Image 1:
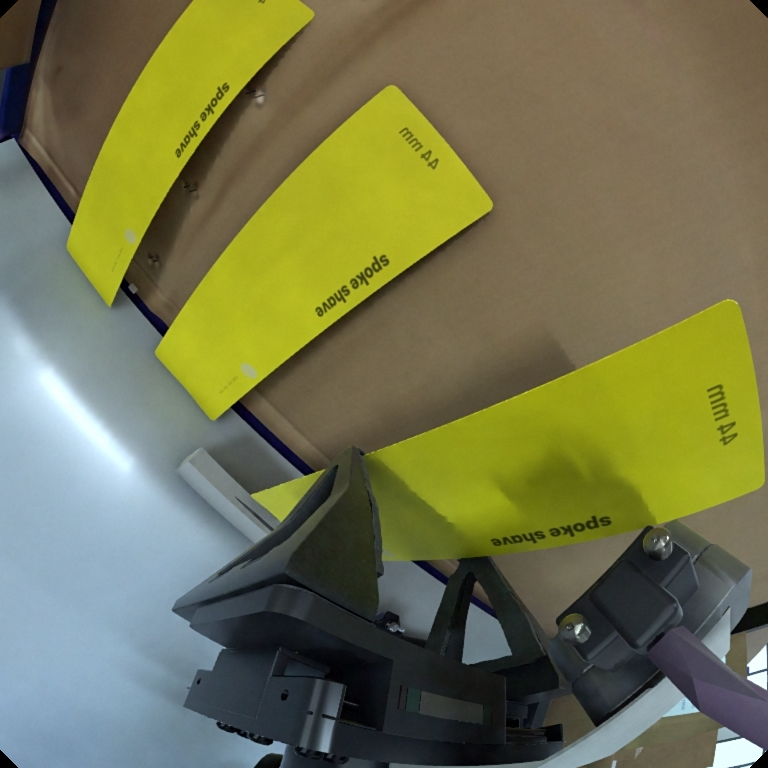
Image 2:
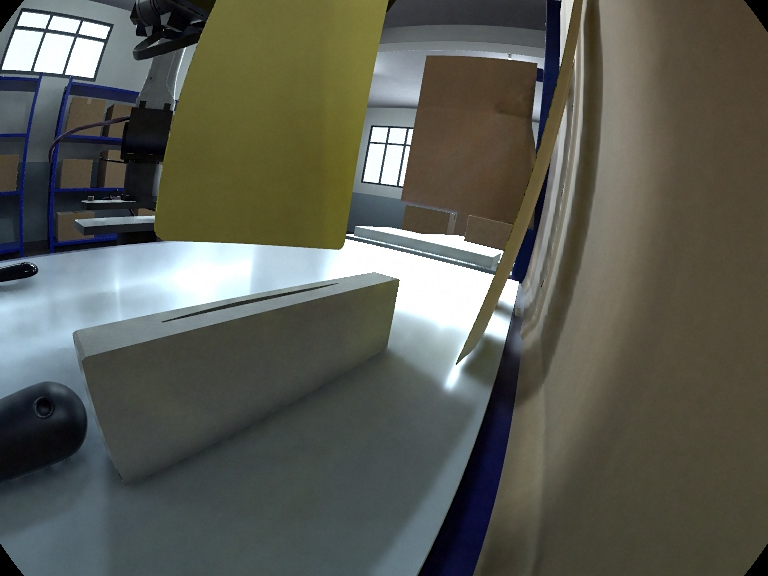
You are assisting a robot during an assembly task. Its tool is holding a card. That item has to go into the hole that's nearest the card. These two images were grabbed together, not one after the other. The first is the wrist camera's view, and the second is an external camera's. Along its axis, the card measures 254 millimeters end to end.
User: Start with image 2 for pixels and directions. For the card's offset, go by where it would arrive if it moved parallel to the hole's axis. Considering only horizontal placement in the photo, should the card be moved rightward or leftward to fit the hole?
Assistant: It should be moved rightward.
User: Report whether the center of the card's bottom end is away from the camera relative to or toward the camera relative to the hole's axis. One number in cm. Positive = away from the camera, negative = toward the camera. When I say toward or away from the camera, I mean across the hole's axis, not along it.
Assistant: -0.41
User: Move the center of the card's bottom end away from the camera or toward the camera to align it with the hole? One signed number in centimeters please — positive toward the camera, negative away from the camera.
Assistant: -0.41
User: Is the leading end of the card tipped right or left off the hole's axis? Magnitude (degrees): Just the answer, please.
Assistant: 1.1 degrees left
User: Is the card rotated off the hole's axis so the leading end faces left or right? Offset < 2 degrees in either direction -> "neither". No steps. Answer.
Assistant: neither
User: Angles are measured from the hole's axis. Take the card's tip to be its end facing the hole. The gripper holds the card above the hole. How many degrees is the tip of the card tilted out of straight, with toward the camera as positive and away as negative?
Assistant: +6.0°
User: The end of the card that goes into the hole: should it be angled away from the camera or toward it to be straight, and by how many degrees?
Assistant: Away from the camera, 6.0°
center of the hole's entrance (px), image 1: (273, 530)
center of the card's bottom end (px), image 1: (290, 530)
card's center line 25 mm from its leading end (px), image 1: (307, 528)
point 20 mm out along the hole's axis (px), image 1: (287, 530)
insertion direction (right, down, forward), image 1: [-0.71, 0.35, 0.62]
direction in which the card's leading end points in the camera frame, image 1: [-0.63, 0.37, 0.69]
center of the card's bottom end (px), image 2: (270, 245)
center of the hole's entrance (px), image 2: (267, 297)
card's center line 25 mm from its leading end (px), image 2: (282, 163)
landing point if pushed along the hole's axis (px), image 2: (265, 301)
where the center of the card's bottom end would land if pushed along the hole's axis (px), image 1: (278, 530)
